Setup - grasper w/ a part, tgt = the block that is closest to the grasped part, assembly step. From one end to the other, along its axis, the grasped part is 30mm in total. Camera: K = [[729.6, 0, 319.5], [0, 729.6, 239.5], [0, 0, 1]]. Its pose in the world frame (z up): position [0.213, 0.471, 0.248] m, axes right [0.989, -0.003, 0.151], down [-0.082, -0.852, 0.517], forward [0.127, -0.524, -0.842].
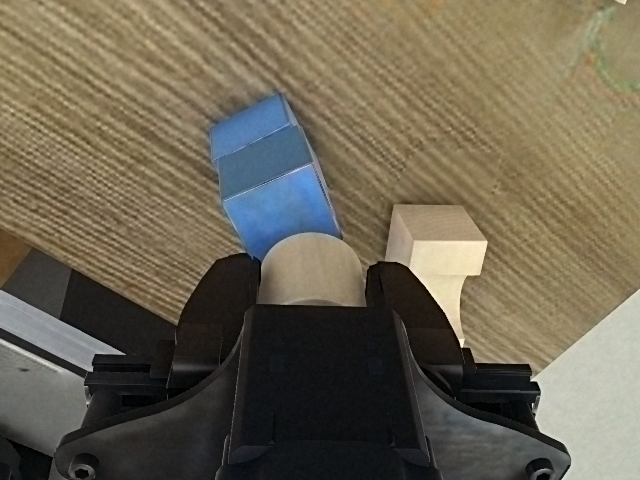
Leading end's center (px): (311, 274)

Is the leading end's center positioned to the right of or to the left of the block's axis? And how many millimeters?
Right, 4.0 mm

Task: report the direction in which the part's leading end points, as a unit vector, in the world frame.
[0.13, 0.03, -0.99]
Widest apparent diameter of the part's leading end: 102 px
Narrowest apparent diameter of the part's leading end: 82 px
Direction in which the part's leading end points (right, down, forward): [-0.02, -0.55, 0.84]
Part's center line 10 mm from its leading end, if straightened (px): (316, 294)

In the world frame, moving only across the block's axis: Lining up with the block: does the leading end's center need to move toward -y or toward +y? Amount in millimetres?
+y, 8.8 mm

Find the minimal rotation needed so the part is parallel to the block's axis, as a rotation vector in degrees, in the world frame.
[-2, 7, 0]

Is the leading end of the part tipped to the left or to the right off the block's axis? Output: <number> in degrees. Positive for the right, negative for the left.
+8

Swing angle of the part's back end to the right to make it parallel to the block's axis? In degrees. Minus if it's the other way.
+8
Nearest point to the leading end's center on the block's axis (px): (291, 250)

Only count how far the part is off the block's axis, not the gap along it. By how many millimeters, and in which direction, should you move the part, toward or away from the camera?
9.6 mm toward the camera

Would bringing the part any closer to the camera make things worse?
No

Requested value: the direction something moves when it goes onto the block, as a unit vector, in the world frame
[0.00, 0.00, -1.00]
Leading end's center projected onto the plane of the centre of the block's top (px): (303, 244)
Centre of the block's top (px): (284, 221)
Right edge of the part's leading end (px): (361, 266)
